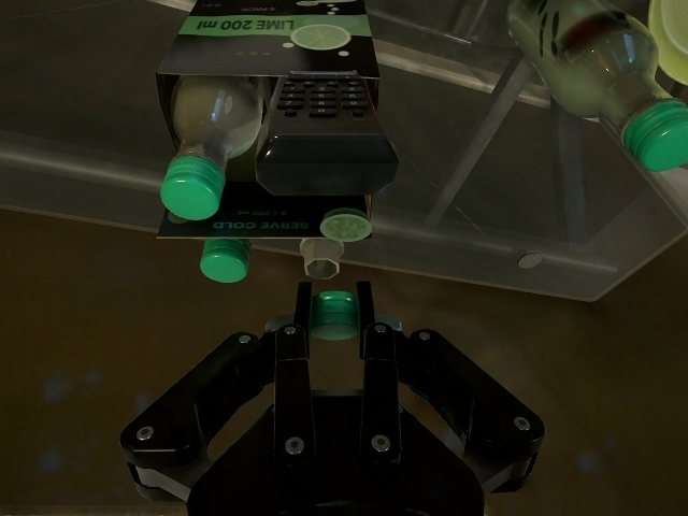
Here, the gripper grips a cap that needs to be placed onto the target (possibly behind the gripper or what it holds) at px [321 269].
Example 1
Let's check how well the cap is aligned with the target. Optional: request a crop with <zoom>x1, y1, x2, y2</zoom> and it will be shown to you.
<zoom>270, 230, 390, 350</zoom>
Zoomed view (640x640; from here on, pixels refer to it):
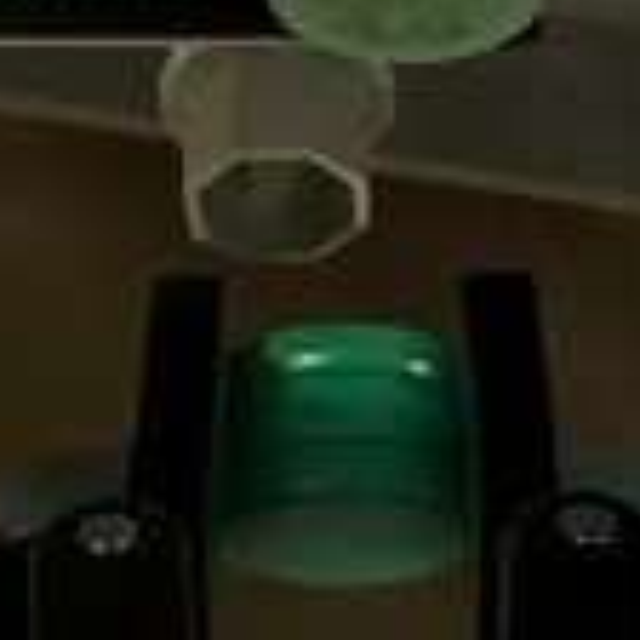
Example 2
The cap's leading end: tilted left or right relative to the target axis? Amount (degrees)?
0°
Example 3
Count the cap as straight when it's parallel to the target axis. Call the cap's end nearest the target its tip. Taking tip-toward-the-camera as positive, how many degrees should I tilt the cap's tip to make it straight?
-8 degrees
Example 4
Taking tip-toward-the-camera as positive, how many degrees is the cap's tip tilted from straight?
8 degrees
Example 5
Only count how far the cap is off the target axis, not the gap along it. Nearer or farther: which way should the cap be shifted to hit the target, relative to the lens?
Farther
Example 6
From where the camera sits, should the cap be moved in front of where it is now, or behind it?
behind
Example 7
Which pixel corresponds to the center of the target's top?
[277, 207]
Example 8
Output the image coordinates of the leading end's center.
[342, 380]
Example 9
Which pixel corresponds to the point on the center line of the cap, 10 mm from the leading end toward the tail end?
[343, 476]
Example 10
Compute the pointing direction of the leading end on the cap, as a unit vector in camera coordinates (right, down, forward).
[-0.02, -0.85, 0.52]
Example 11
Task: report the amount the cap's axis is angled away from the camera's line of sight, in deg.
65
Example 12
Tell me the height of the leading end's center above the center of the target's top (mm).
24.4
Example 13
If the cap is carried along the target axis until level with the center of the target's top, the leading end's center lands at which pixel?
[338, 184]
